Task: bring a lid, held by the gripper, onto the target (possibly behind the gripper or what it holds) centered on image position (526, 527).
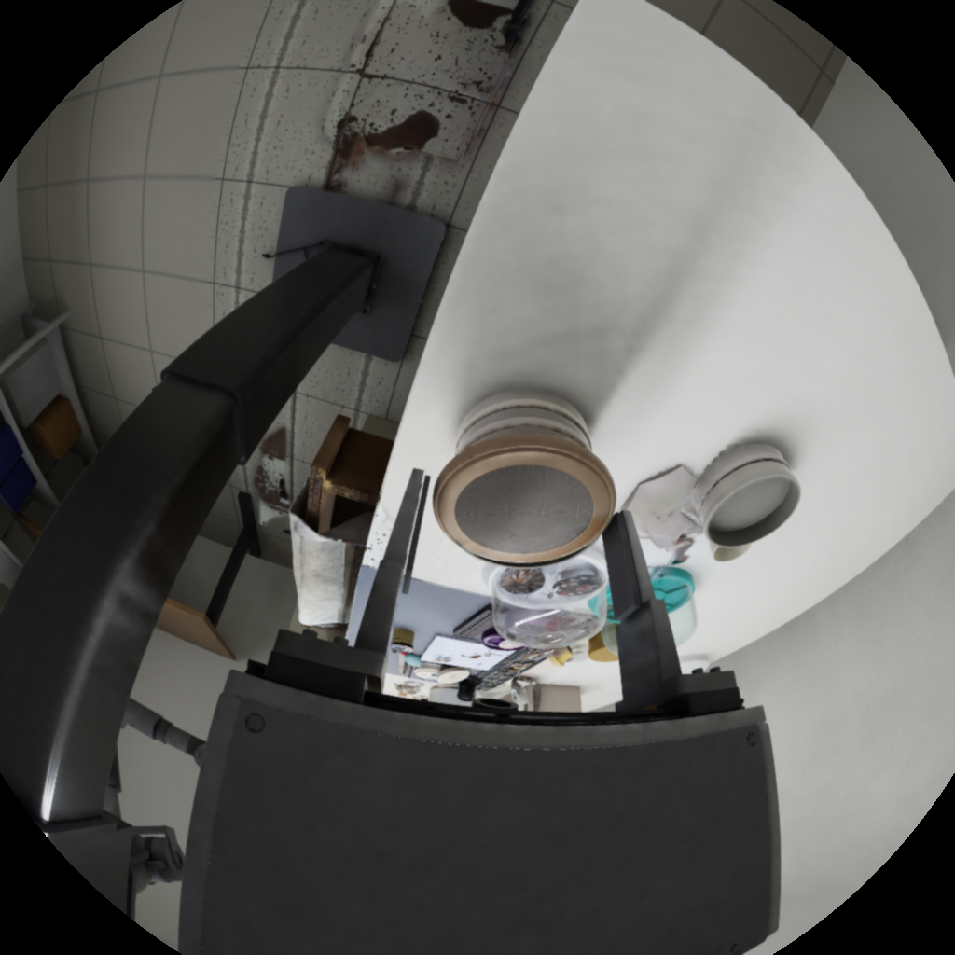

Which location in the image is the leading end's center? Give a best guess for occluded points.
[524, 504]
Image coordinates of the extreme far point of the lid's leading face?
[525, 555]
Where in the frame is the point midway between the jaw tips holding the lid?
[523, 505]
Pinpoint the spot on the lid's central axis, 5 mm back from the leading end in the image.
[524, 514]
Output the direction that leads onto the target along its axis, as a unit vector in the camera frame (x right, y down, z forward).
[0.06, -0.71, 0.70]
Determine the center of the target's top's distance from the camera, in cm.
16.4 cm
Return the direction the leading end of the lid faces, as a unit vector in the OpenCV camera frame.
[0.05, -0.71, 0.70]
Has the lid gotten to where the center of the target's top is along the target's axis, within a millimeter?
Yes
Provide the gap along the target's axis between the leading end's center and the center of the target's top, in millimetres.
0.9 mm
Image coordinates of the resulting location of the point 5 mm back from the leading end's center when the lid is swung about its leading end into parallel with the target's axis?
[524, 514]
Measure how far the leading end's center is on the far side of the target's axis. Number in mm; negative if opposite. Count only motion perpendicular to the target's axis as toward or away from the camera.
-16.1
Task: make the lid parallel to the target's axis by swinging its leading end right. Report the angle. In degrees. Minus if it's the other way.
0
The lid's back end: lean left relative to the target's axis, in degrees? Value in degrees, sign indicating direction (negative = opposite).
0
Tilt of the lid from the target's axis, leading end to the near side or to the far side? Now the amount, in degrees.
0°
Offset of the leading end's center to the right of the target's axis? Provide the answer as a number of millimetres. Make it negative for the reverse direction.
-0.6
